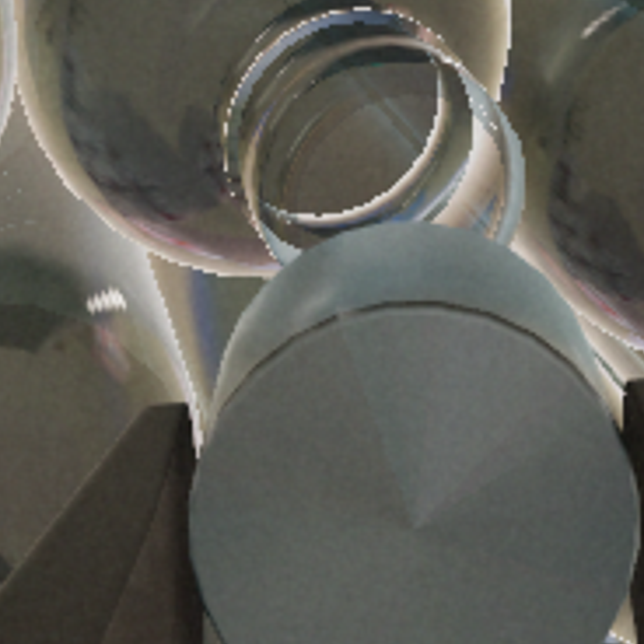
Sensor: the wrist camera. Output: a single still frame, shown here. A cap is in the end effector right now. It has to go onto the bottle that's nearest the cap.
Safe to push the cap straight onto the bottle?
Not yet. Swing the cap's tail end 16° right and 7° down in the image, pivoting on its leading end. Shift the cap 9 mm right and 3 mm up in the image. Then slide it straight on.
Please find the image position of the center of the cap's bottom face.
(408, 412)
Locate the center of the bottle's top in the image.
(402, 200)
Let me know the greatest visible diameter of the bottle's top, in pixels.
272 px
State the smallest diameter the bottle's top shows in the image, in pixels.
239 px
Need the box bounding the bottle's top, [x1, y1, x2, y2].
[271, 71, 527, 326]
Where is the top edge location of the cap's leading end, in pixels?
(408, 220)
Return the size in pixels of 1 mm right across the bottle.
10.5
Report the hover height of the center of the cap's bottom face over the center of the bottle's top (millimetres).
29 mm
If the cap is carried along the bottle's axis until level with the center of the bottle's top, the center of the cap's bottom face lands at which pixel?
(310, 246)
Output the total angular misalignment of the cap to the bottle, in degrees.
18°
